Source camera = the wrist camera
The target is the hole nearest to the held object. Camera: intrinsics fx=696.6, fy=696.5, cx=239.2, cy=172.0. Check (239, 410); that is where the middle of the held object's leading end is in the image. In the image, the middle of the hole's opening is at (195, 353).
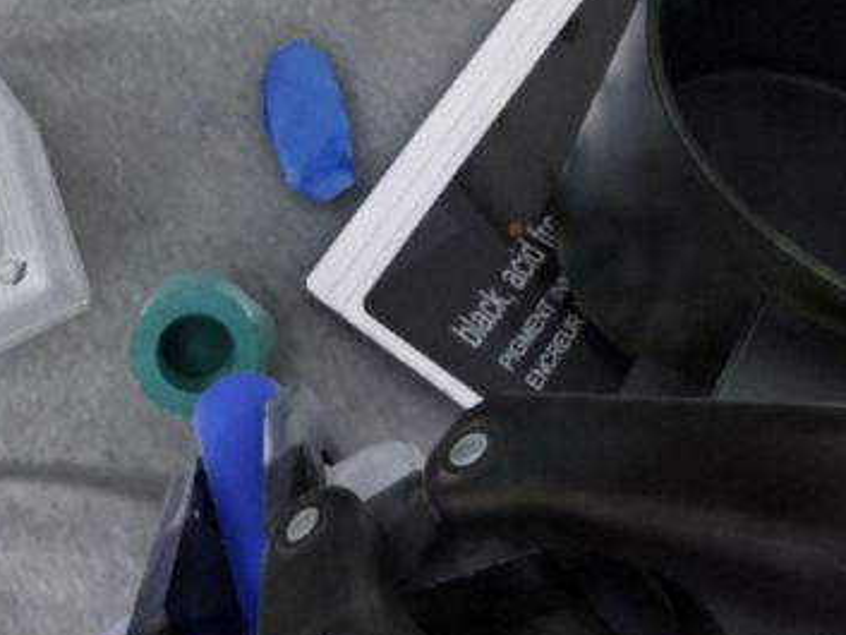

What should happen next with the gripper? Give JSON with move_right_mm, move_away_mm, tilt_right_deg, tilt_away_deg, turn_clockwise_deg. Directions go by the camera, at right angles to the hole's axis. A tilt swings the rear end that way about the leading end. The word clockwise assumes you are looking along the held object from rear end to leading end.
{"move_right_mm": -8.1, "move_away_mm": -1.7, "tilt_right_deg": -9, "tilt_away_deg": -23, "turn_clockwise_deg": 0}
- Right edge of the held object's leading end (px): (285, 402)
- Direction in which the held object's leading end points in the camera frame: [-0.22, -0.38, 0.90]
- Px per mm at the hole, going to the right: 4.4
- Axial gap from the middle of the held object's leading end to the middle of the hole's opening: 34 mm
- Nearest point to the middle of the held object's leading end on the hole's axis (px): (193, 405)
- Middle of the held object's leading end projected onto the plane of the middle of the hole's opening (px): (231, 357)
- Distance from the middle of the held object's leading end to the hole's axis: 8 mm
